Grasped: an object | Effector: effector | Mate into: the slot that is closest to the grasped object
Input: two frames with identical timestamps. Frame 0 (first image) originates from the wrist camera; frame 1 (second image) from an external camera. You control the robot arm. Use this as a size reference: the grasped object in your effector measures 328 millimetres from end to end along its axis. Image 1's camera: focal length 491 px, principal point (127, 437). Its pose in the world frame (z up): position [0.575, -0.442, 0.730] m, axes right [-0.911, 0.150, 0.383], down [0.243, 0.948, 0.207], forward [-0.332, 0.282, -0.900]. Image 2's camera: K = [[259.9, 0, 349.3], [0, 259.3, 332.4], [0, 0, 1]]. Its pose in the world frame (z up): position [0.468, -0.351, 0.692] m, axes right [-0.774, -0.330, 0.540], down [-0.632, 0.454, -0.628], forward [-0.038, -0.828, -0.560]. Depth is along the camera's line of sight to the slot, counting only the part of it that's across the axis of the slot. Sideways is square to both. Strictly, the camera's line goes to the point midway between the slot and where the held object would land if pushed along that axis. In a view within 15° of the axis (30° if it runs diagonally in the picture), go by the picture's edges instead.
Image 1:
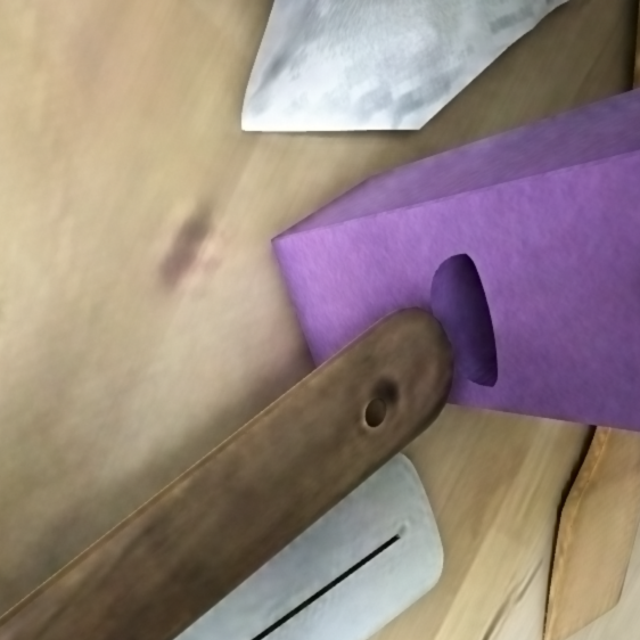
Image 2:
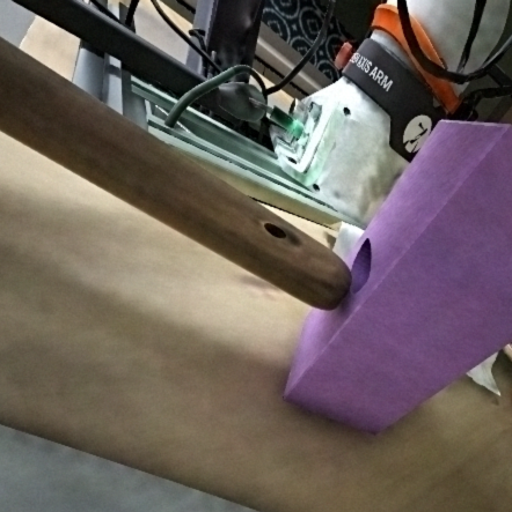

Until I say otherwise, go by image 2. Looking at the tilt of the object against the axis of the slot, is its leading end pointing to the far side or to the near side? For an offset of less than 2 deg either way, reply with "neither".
neither
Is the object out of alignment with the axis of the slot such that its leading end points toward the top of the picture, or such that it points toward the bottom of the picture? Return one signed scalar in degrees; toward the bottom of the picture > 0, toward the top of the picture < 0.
1
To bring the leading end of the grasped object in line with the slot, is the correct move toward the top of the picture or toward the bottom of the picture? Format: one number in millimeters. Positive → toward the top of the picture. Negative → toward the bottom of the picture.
9.1
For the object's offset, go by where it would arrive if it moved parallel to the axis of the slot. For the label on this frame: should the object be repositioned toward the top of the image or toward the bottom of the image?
Top
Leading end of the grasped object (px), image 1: (430, 348)
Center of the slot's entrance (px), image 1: (462, 324)
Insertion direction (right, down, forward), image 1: [0.80, -0.56, 0.21]
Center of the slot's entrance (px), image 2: (359, 266)
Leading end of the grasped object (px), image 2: (343, 292)
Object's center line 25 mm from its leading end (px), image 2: (265, 245)
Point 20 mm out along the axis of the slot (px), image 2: (300, 229)
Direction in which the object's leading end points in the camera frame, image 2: [0.83, 0.45, 0.33]
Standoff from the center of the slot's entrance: 0.9 mm
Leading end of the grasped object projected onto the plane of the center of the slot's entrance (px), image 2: (345, 293)
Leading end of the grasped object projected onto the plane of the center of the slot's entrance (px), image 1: (433, 346)
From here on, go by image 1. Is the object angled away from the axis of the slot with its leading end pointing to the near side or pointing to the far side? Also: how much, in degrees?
1 deg to the far side
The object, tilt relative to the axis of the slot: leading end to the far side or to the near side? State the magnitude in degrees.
1 deg to the far side
